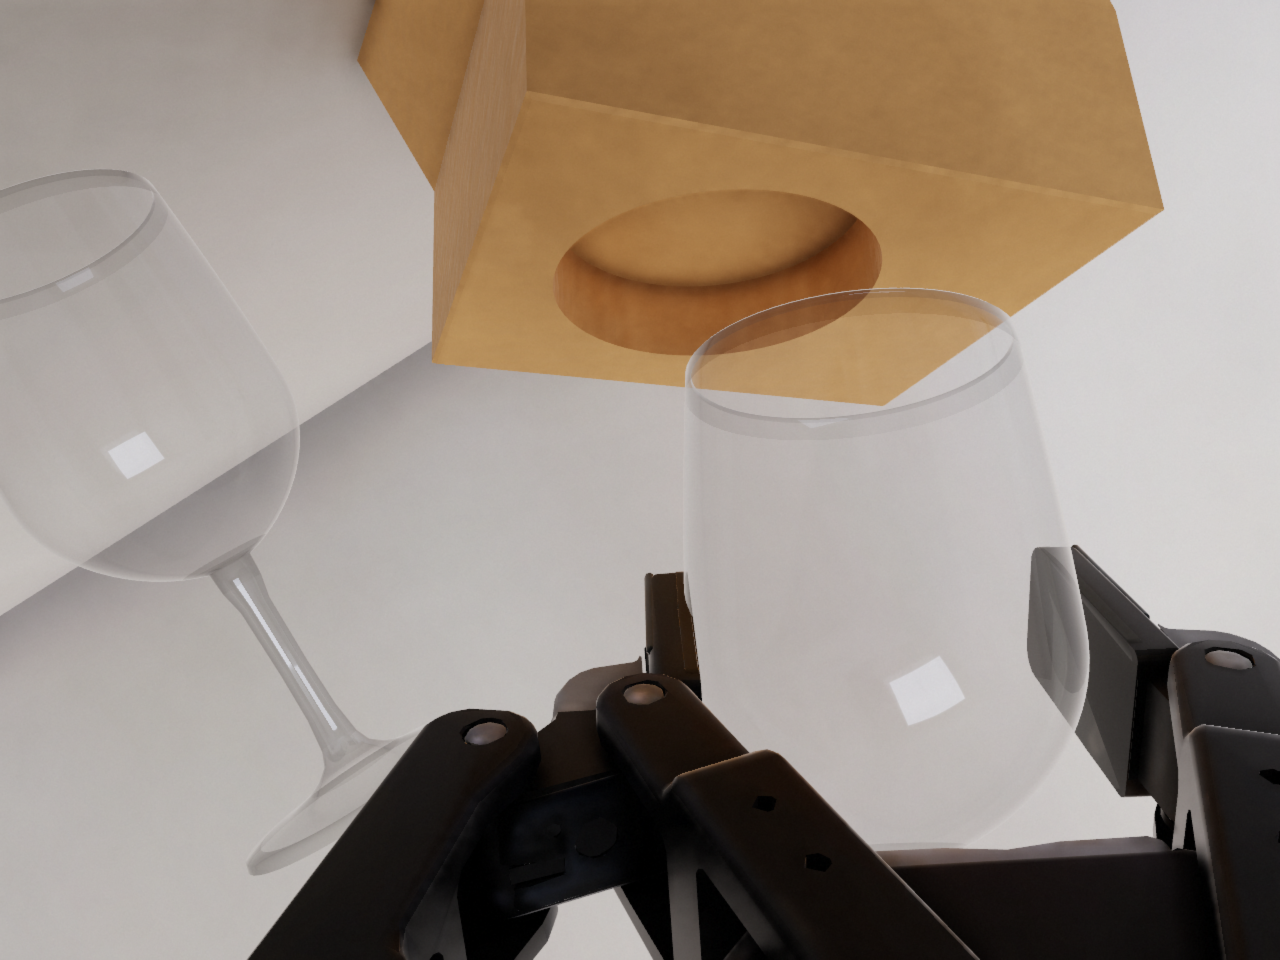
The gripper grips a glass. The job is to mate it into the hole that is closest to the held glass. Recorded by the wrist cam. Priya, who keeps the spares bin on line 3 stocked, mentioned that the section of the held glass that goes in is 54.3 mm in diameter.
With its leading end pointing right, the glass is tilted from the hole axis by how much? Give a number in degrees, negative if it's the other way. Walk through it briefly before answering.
Leading end at (846, 361)
50 mm back along its center line: (882, 677)
If it were straight, that would be at (886, 675)
The difference has a component of 3.3 px left
At about 7.01 px/mm, that's 3.3 / 7.01 = 0.5 mm
Its back end leans asin(0.5 / 50) = 1° that way, so its leading end points right
=> 1
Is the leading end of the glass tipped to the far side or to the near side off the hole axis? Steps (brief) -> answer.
If it were straight, the glass would be seen about 66° from end-on
It's seen about 68° from end-on
Its back end leans 68 - 66 = 2° to the far side, so its leading end points to the near side
=> near side
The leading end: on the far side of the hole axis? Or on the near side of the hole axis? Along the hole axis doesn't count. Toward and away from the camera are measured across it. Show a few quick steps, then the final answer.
Leading end at (846, 361), hole at (716, 284)
Gap along the axis ≈ 17.6 mm
Pushed straight in, it lands at (834, 265)
Its miss has a component of 4.2 px to the near side
Scale that way ≈ 2.93 px/mm
Offset = 4.2 / 2.93 = 1.4 mm
=> near side
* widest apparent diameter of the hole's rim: 331 px
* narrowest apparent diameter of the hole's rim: 162 px
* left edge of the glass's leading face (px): (685, 379)
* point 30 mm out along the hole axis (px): (729, 450)
